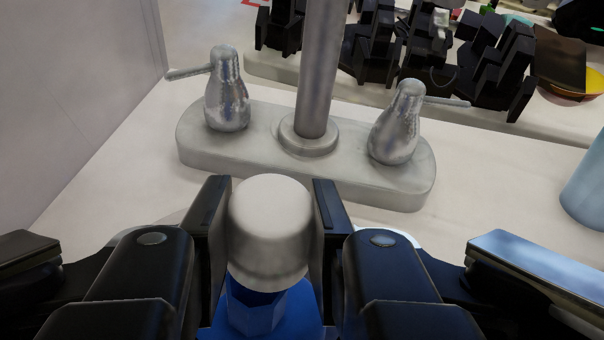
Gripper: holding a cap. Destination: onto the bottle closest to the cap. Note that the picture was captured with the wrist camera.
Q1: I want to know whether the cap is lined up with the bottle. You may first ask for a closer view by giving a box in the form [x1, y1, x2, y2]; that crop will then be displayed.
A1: [200, 180, 360, 340]
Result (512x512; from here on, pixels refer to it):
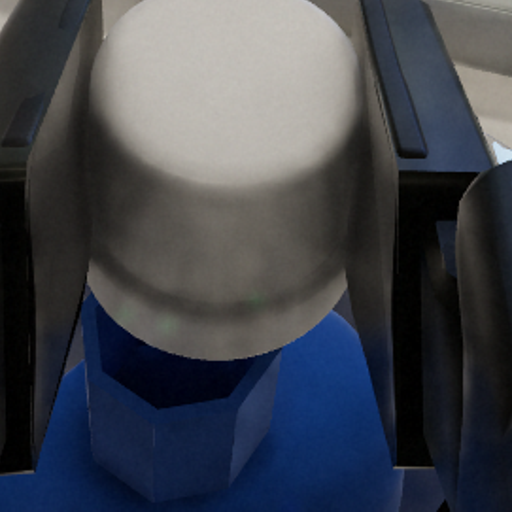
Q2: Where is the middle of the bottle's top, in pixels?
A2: (180, 325)
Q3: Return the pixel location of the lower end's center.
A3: (219, 230)
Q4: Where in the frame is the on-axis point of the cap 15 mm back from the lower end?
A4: (225, 132)
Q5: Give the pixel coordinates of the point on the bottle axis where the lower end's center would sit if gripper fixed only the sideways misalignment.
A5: (182, 247)
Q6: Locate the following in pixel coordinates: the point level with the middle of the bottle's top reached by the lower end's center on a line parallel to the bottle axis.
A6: (214, 308)
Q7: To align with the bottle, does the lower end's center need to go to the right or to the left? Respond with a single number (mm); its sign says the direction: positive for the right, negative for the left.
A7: -3.3
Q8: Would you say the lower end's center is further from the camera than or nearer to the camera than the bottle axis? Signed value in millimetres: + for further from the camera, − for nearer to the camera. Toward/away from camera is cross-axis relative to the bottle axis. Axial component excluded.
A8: 1.9
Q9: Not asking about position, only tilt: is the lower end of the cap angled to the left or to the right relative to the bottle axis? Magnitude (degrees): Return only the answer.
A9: 0°
